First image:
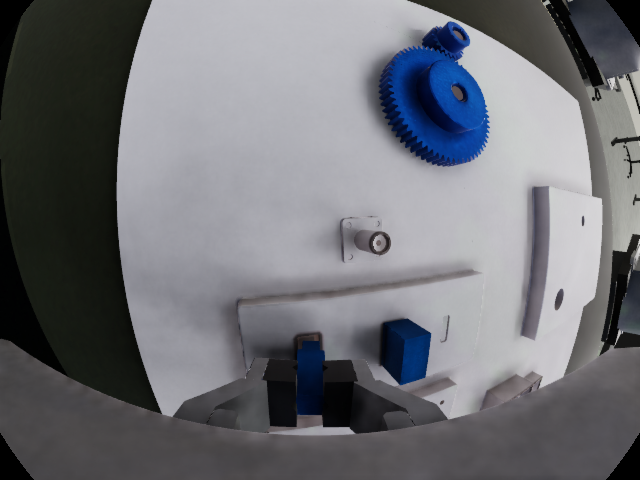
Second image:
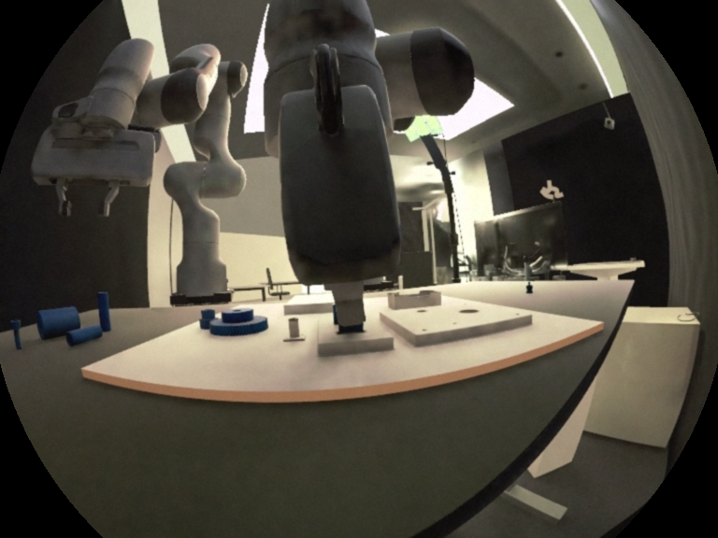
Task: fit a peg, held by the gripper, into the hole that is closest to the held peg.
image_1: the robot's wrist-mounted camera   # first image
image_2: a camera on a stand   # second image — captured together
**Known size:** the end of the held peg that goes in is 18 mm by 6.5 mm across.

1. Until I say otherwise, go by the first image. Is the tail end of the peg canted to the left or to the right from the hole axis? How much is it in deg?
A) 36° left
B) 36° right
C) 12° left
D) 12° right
C
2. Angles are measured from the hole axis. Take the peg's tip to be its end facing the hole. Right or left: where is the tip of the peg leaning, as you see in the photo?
right
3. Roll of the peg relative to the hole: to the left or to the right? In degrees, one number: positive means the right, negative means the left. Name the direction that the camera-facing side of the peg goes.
3
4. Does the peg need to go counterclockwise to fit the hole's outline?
Yes
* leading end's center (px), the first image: (311, 359)
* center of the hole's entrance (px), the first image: (309, 358)
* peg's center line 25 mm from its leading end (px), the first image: (310, 403)
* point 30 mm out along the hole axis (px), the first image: (328, 406)
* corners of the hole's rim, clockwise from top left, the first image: (297, 337), (319, 334), (321, 376), (300, 379)
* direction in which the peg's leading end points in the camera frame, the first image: [-0.03, -0.14, 0.99]
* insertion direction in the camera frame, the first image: [-0.22, -0.08, 0.97]
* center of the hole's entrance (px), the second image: (350, 332)
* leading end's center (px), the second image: (350, 330)
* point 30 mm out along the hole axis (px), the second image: (348, 291)
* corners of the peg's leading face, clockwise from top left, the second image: (338, 328), (362, 328), (363, 332), (338, 332)
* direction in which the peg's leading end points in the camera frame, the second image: [-0.03, 0.98, 0.17]
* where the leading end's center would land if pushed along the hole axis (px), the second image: (350, 332)
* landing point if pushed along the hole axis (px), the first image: (310, 358)
